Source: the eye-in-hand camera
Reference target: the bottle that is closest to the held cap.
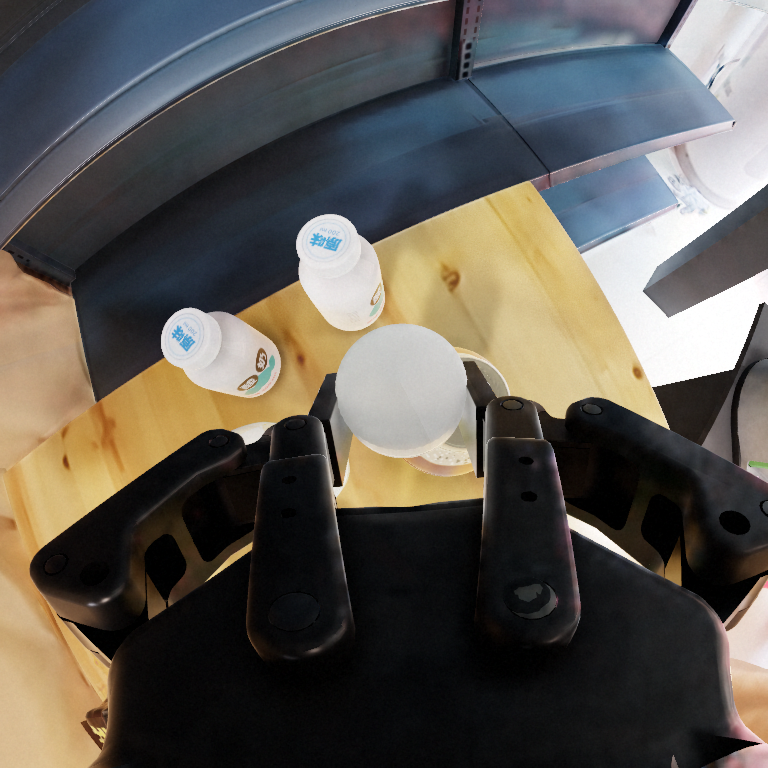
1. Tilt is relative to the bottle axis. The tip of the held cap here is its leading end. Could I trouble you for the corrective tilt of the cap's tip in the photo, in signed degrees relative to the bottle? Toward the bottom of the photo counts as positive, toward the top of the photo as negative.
-11°
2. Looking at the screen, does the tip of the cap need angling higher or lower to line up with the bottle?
Higher
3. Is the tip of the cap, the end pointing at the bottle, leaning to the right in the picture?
Yes
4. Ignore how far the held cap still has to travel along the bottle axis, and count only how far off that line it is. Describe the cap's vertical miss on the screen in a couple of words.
Too far up
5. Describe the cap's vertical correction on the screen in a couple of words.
Move it down
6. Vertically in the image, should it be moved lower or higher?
Lower
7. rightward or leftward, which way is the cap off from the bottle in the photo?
leftward
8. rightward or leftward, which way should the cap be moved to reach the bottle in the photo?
rightward
